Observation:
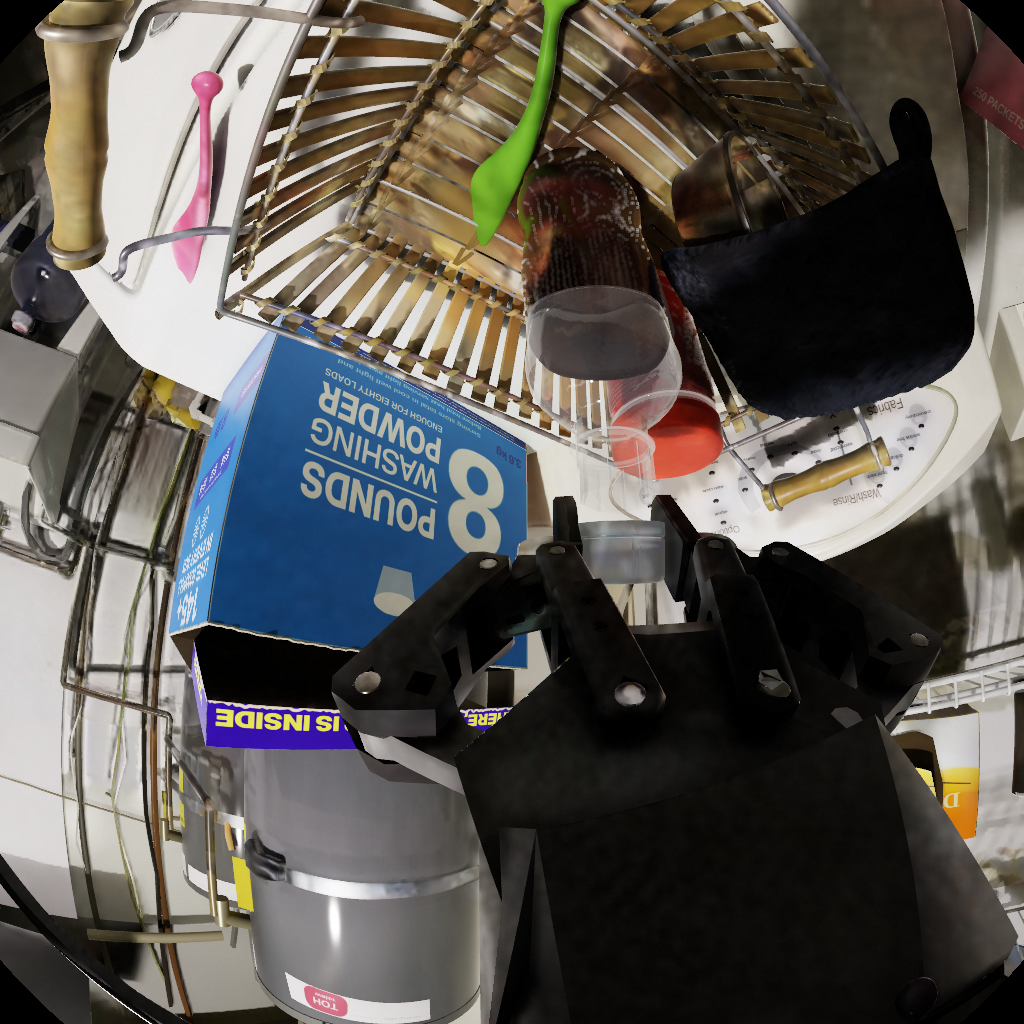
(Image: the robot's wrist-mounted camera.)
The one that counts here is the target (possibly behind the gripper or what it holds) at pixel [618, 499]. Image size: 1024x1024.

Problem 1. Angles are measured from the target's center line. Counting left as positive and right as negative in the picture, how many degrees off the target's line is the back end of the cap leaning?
2°
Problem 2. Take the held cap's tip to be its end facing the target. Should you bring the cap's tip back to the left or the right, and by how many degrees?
The left, 2°
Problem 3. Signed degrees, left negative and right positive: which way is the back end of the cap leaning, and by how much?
-2°
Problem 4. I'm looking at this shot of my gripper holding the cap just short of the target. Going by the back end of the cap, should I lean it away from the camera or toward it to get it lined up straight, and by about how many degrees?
Toward the camera, 16°
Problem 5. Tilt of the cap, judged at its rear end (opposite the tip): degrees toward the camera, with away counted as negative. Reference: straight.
-16°
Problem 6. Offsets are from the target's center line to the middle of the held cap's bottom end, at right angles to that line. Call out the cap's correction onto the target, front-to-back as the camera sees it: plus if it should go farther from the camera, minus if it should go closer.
-1.5 mm
